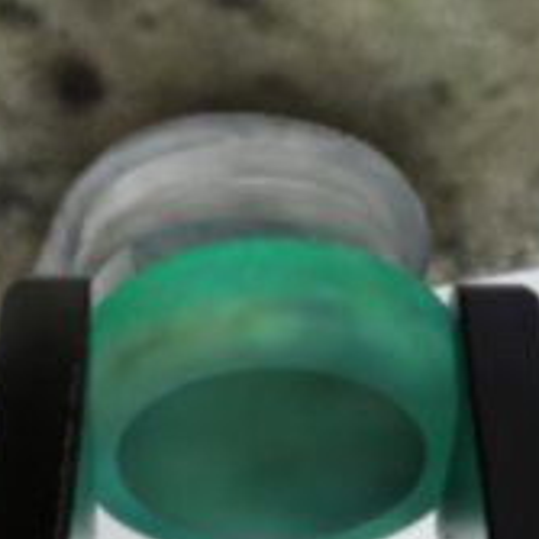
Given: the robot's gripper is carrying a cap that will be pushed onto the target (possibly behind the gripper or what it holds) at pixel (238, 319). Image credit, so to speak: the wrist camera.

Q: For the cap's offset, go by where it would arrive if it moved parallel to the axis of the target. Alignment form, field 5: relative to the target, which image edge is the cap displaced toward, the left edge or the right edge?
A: Right edge
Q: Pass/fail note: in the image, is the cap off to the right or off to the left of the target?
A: Off to the right
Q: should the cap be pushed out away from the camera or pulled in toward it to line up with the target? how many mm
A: pulled in toward the camera, 1.8 mm
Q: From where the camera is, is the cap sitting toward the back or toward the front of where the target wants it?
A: back
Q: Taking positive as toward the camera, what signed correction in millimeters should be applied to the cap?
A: +1.8 mm
